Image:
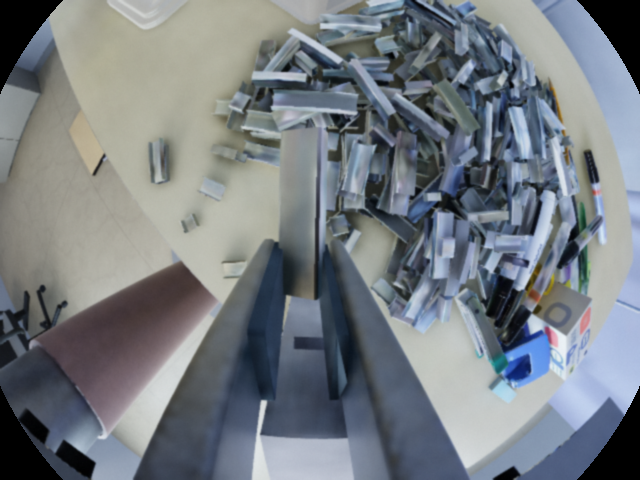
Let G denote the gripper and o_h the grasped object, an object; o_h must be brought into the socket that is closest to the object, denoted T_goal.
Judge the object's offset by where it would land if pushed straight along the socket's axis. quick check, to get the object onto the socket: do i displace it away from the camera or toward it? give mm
away from the camera, 1.5 mm
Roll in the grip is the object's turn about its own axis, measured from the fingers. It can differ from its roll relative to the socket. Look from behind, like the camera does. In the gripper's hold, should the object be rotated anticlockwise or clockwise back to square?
It should be rotated anticlockwise by 24 degrees.
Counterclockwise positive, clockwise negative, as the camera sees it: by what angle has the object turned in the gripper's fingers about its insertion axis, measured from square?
-24°
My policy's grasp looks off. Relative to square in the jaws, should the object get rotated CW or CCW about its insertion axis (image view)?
CCW
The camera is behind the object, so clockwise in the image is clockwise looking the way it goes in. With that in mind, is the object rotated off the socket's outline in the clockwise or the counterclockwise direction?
It's rotated off in the clockwise direction.
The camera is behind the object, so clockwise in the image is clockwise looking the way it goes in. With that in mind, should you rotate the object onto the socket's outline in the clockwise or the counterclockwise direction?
Rotate it in the counterclockwise direction.
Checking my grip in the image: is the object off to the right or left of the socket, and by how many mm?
Left, 4.7 mm
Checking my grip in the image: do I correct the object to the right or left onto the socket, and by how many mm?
Right, 4.7 mm
